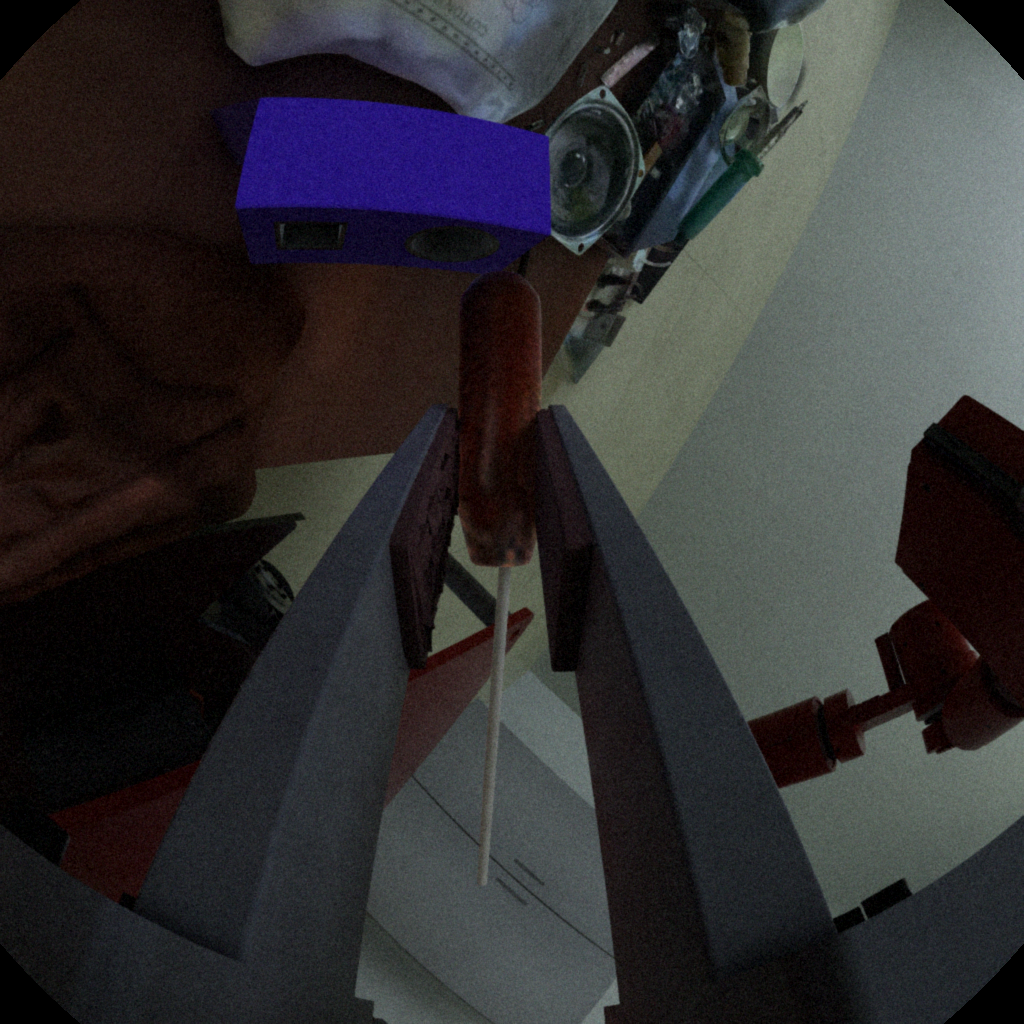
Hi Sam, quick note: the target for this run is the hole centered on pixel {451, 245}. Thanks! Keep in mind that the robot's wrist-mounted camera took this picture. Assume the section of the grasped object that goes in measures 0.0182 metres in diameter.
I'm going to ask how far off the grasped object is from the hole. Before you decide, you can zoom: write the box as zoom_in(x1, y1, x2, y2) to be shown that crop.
zoom_in(230, 60, 790, 620)
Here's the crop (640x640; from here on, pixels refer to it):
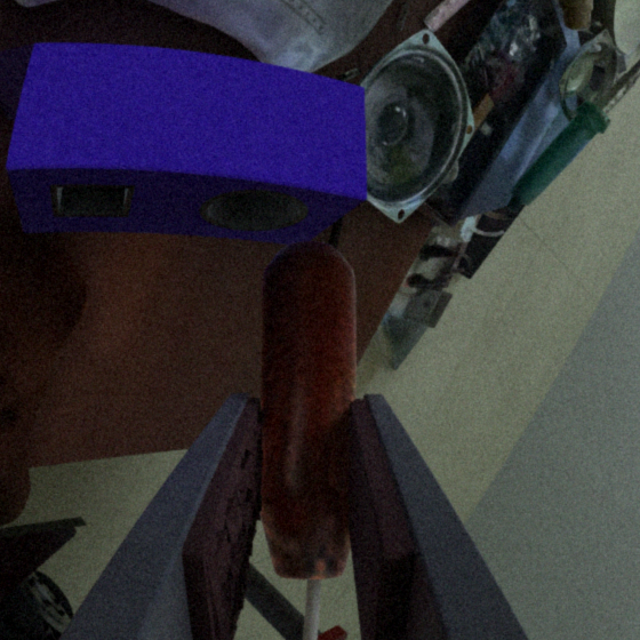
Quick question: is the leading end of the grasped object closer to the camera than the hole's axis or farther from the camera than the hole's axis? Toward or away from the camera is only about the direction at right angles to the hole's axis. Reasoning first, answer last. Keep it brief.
Leading end at [309, 253], hole at [253, 212]
Gap along the axis ≈ 15.6 mm
Pushed straight in, it lands at [309, 185]
Its miss has a component of 26.5 px closer to the camera
Scale that way ≈ 1.8 px/mm
Offset = 26.5 / 1.8 = 14.7 mm
Answer: closer
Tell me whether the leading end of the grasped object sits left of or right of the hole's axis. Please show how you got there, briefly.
Leading end at [309, 253], hole at [253, 212]
Gap along the axis ≈ 15.6 mm
Pushed straight in, it lands at [309, 185]
Its miss has a component of 55.4 px right
Scale that way ≈ 4.59 px/mm
Offset = 55.4 / 4.59 = 12.1 mm
Answer: right
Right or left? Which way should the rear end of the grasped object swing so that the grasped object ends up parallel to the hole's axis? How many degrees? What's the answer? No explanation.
right, 1°
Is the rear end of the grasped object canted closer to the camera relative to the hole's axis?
yes
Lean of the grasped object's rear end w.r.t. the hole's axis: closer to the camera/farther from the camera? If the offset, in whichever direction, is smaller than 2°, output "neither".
closer
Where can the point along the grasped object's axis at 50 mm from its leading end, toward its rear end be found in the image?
[304, 502]
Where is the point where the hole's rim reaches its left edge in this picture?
[207, 213]
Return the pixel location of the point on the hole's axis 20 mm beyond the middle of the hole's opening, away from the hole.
[251, 291]
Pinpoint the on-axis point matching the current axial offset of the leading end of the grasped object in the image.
[252, 273]
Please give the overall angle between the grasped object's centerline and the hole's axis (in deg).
12°
